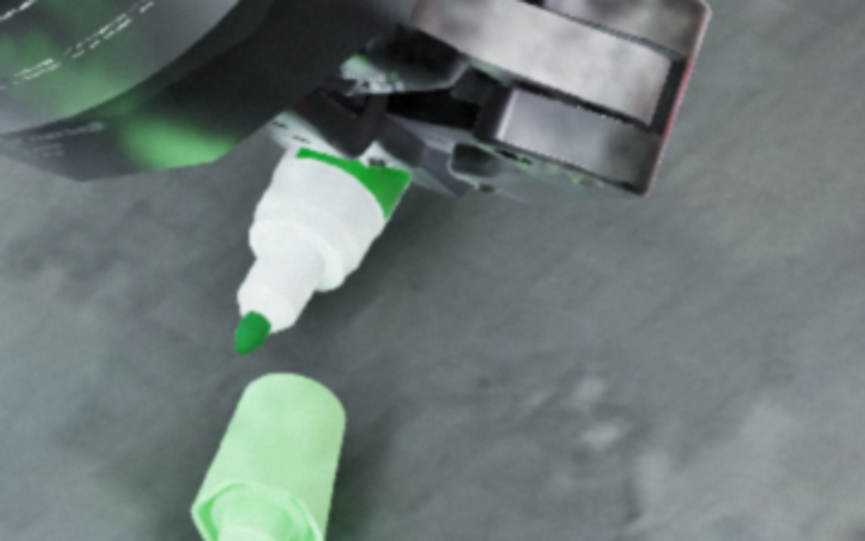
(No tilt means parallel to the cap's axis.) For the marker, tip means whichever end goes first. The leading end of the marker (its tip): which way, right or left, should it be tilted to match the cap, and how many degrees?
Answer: Right, 10°
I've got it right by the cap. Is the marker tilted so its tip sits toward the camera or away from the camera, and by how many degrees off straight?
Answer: Tip away from the camera, 11°
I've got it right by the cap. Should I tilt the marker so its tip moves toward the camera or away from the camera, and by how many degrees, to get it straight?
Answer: Tip toward the camera, 11°
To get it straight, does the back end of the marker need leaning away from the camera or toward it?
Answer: Away from the camera
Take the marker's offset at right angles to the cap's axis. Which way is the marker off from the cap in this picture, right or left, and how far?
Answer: Left, 9.8 mm
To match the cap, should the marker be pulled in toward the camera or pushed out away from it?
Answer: Pushed out
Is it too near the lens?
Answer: Yes
